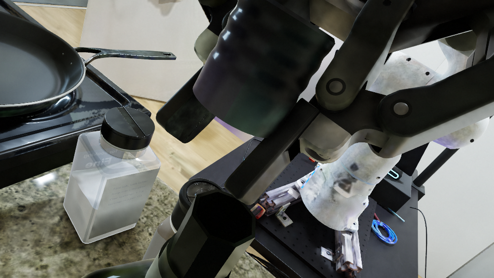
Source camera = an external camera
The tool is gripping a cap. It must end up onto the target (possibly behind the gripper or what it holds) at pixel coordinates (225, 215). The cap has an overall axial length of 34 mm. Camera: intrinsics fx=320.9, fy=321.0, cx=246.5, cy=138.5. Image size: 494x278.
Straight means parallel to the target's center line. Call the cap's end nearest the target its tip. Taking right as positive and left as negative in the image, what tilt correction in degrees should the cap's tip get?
2°
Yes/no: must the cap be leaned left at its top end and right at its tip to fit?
yes
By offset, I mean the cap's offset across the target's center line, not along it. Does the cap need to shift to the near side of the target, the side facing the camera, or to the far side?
near
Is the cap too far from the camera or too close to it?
Too far from the camera, by 8.6 mm.
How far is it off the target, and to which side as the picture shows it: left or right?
14.7 mm to the left
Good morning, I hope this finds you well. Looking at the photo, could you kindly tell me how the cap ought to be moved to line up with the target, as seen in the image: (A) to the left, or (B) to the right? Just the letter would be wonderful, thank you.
B
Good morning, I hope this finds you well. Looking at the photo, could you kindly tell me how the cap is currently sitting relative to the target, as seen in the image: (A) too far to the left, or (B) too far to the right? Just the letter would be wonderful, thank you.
A
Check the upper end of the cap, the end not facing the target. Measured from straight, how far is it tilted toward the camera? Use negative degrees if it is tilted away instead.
-8°
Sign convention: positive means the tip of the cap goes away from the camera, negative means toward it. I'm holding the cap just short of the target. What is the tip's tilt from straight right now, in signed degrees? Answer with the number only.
-8
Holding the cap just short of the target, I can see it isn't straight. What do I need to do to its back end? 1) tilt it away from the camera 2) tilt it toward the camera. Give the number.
2
